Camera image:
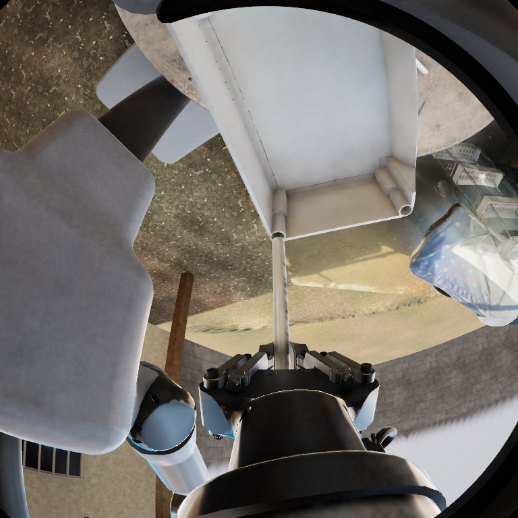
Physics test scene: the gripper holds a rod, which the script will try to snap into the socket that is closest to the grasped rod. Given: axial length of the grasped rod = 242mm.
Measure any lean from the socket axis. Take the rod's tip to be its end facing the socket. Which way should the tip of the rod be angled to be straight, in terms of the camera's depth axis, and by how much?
Away from the camera, 3.7°
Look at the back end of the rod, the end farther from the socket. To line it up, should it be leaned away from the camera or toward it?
Toward it
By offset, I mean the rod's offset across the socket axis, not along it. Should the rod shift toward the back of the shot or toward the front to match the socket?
Toward the front
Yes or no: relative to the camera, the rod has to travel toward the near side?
Yes
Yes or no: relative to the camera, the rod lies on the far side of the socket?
Yes
